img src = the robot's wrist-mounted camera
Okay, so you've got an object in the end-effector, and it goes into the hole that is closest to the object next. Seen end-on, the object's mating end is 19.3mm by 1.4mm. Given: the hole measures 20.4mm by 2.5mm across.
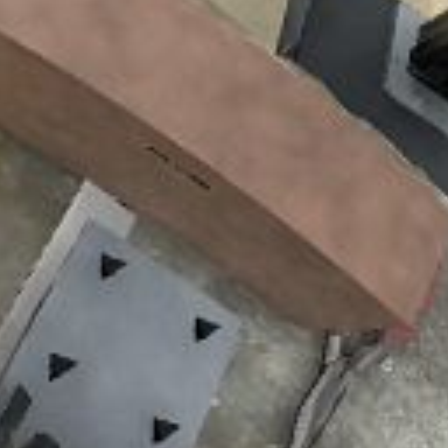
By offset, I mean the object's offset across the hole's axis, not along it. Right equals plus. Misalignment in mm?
-11.7 mm
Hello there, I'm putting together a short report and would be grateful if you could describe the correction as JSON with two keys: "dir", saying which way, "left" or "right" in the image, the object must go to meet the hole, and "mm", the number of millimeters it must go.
{"dir": "right", "mm": 11.7}
